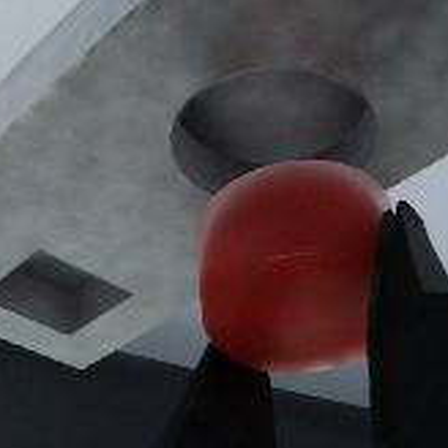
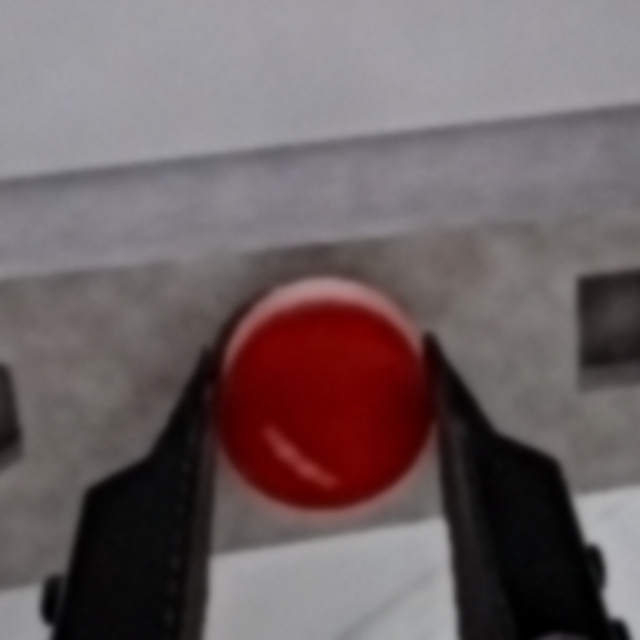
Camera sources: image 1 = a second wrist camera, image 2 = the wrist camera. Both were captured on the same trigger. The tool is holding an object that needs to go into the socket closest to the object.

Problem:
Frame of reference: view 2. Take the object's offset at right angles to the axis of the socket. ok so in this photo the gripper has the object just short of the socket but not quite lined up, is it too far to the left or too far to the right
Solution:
too far to the right
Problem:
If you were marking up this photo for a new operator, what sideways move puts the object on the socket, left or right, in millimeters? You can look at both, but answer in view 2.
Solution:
Left, 3 mm
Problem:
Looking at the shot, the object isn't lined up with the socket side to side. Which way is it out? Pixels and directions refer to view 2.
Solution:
Right
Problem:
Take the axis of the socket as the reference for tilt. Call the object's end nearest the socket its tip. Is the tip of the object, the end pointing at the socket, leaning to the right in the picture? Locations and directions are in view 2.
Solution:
Yes
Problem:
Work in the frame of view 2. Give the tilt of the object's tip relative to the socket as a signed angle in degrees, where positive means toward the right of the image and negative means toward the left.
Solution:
+5.5°
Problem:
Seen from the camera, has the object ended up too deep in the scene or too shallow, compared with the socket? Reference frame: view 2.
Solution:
Too shallow
